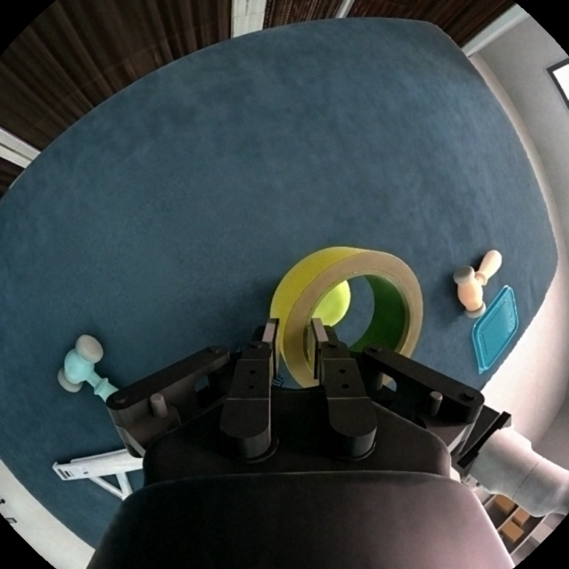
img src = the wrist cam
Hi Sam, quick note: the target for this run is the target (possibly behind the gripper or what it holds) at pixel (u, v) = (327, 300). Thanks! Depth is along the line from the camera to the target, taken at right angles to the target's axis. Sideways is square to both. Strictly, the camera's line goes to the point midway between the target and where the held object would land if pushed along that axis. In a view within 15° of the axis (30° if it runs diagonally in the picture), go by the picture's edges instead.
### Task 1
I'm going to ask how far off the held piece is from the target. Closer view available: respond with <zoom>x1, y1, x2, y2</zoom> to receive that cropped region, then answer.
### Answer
<zoom>260, 230, 440, 410</zoom>
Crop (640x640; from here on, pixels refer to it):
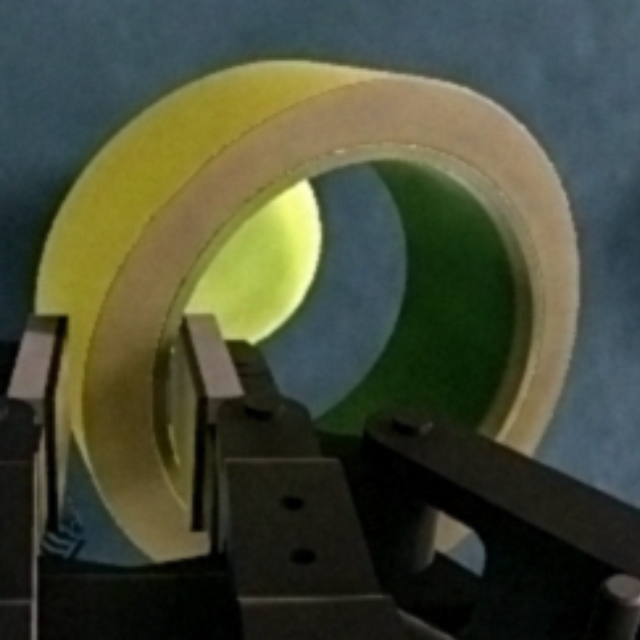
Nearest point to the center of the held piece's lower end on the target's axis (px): (256,256)

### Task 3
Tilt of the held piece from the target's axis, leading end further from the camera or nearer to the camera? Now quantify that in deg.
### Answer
Nearer, 4.7°

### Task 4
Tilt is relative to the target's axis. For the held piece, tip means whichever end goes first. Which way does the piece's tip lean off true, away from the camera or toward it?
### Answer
Toward
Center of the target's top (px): (239,250)
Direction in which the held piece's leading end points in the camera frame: [-0.20, -0.19, 0.96]

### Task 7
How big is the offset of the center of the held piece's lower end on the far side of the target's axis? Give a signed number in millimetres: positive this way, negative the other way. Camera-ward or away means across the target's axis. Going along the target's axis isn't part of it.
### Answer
4.9

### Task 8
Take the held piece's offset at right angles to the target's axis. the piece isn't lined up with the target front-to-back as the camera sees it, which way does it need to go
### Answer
forward, toward the camera
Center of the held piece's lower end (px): (264,288)
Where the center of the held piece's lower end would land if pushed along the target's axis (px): (247,281)
